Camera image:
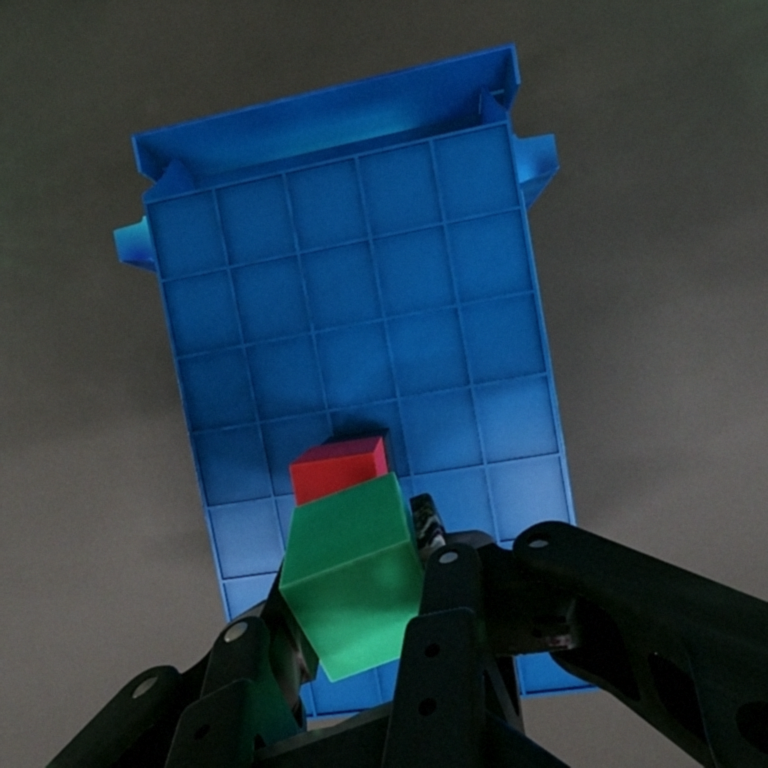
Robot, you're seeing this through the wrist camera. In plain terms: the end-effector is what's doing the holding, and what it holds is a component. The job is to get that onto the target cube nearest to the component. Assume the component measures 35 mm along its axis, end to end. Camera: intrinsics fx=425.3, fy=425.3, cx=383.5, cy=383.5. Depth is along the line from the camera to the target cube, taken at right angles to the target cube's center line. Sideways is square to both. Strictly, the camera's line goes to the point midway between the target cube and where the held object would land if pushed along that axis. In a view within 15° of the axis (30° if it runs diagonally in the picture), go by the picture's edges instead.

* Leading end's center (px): [361, 531]
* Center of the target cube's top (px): [338, 501]
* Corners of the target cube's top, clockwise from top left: [287, 464], [374, 451], [389, 538], [303, 549]
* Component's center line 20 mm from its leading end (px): [365, 574]
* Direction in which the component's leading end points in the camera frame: [-0.10, -0.30, 0.95]
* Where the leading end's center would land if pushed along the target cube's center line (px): [370, 504]
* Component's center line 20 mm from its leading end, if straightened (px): [352, 559]
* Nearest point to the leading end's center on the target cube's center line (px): [324, 526]
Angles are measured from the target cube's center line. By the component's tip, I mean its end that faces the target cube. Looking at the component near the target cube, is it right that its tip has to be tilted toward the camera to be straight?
No
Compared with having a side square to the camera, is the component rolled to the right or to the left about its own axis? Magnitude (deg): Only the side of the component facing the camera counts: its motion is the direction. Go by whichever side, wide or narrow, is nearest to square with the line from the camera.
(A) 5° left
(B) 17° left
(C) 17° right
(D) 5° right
B
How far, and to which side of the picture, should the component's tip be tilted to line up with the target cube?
15° to the right
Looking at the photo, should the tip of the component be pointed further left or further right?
It should be pointed further right.
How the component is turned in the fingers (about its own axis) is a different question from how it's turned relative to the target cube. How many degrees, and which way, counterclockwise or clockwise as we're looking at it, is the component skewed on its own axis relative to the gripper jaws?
2 degrees clockwise
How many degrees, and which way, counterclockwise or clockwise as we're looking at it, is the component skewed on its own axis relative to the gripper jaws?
2 degrees clockwise
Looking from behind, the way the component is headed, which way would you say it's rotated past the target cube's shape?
Counterclockwise.
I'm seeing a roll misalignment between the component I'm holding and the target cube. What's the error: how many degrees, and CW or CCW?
10° CCW
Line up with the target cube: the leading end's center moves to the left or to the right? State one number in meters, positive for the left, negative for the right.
0.0123
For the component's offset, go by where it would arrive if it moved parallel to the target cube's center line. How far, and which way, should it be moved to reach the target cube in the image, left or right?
12.3 mm left
